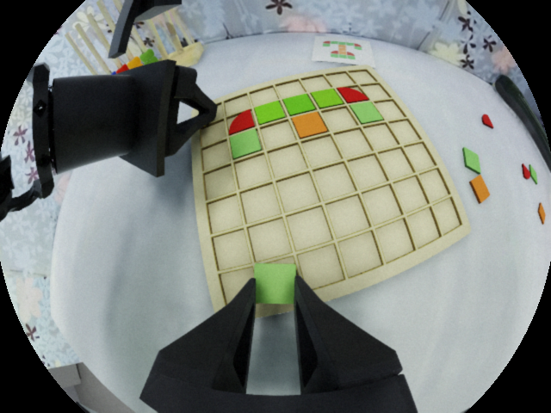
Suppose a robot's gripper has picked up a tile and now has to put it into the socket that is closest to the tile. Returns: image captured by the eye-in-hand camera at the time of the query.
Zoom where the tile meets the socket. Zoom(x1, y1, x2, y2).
zoom(230, 230, 330, 330)
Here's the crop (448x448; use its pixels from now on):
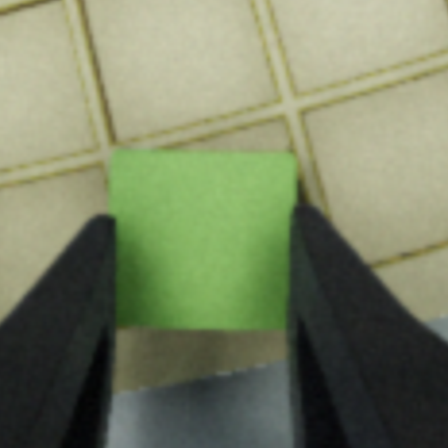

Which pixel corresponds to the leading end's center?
(203, 237)

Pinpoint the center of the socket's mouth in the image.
(220, 220)

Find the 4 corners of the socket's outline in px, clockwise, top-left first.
(116, 160), (283, 116), (328, 278), (157, 318)

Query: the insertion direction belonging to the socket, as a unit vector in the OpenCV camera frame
[0.15, 0.29, 0.94]

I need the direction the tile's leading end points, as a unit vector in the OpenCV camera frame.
[0.06, 0.23, 0.97]

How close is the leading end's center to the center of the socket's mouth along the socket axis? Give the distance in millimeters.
Unclear when looking along the axis: roughly 7 to 22 mm. A side view would help.

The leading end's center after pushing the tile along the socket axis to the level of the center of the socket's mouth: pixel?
(215, 230)

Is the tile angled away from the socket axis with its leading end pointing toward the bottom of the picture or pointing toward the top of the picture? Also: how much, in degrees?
Hard to tell from this view: probably between 9° up and 26° down. I'd look again from closer, or from another side.

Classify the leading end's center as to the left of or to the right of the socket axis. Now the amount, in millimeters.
1 mm left

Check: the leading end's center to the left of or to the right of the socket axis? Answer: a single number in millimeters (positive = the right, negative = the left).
-1

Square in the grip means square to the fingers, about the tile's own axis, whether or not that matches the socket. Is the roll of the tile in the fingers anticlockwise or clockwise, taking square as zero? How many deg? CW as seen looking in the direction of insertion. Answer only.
0°

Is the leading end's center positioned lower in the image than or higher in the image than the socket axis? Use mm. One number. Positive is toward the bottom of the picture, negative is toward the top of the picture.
+2

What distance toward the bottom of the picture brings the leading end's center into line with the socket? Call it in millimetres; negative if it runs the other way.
-2

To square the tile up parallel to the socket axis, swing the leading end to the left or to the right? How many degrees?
Hard to tell from this view: somewhere between 17° left and 19° right. A closer look or another angle would help.

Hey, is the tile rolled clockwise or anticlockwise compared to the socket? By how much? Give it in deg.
16° clockwise

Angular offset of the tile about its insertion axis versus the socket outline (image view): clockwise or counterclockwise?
clockwise
